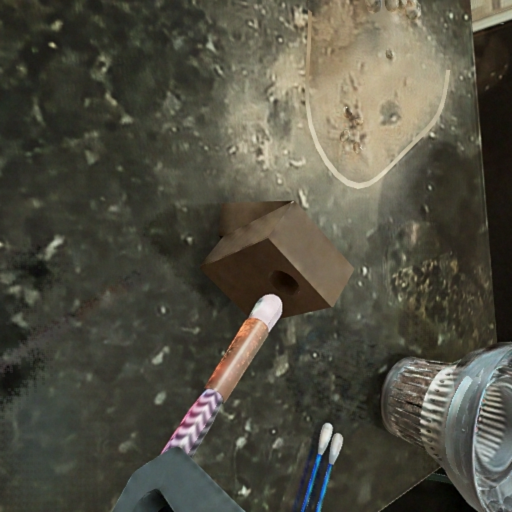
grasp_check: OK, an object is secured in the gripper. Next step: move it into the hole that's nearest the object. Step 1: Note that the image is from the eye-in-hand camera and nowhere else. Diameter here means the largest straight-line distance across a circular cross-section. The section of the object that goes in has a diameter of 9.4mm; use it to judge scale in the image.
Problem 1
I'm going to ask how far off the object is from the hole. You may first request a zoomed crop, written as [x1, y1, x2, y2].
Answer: [150, 210, 330, 390]
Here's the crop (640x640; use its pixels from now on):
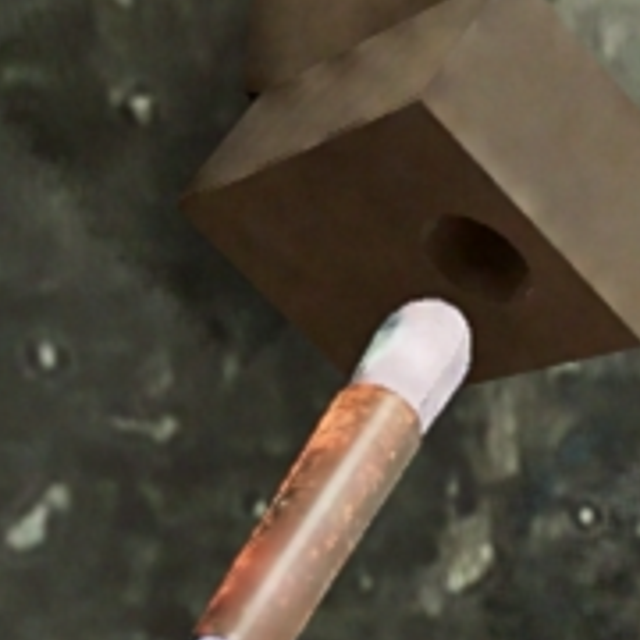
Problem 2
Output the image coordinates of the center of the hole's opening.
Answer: [476, 259]
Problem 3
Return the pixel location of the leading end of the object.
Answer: [445, 313]
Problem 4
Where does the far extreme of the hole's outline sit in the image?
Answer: [457, 287]
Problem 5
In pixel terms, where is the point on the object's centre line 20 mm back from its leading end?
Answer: [361, 447]
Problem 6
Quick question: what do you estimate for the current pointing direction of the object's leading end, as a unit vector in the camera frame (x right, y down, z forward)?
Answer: [0.42, -0.58, 0.70]
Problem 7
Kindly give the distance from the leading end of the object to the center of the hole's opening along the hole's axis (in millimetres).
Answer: 10.3
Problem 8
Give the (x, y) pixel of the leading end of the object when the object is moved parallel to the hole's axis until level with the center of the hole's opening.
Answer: [492, 243]
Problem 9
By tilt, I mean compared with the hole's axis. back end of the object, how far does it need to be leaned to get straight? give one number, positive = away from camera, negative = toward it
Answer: +11°
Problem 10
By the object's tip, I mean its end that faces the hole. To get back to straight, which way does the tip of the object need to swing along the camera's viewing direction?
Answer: Toward the camera
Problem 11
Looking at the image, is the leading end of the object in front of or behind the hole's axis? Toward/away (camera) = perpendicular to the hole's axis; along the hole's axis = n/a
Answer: In front
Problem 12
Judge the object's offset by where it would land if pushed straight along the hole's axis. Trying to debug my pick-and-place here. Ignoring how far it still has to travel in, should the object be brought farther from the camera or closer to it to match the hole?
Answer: Farther
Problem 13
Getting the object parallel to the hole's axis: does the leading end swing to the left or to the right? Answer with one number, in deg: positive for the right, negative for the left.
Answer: 1
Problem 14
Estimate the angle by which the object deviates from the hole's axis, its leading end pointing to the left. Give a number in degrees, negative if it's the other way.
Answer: 1
